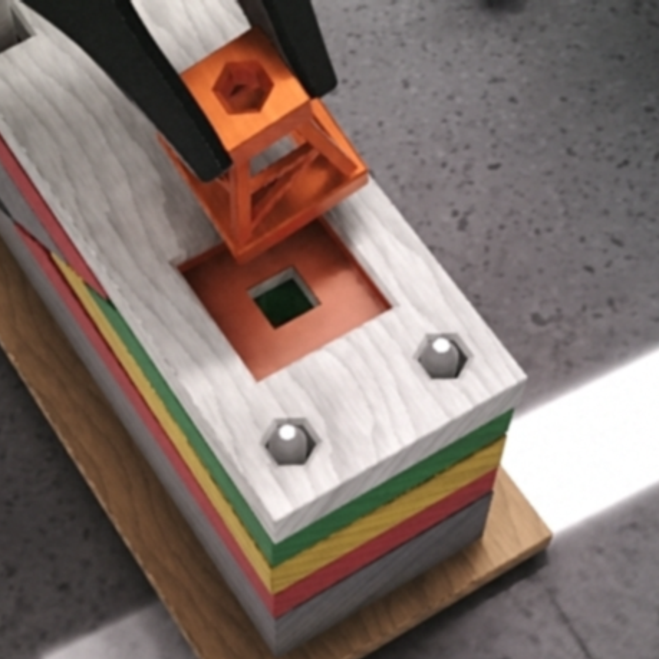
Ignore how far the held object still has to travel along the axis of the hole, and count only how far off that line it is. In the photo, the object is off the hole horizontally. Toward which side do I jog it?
The right side

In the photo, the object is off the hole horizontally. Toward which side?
The left side

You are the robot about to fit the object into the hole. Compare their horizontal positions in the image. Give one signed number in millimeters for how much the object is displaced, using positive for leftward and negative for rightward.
+3.1 mm

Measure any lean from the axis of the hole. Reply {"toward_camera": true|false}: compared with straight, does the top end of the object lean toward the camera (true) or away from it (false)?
{"toward_camera": true}

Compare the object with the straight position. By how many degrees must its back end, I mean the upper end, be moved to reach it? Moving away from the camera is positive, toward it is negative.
+17°

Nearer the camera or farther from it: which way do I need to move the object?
Nearer the camera.

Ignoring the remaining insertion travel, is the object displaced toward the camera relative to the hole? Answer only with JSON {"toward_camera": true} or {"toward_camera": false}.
{"toward_camera": false}

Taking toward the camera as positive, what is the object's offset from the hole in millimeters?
-22.8 mm

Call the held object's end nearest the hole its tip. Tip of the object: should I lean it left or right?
Left.
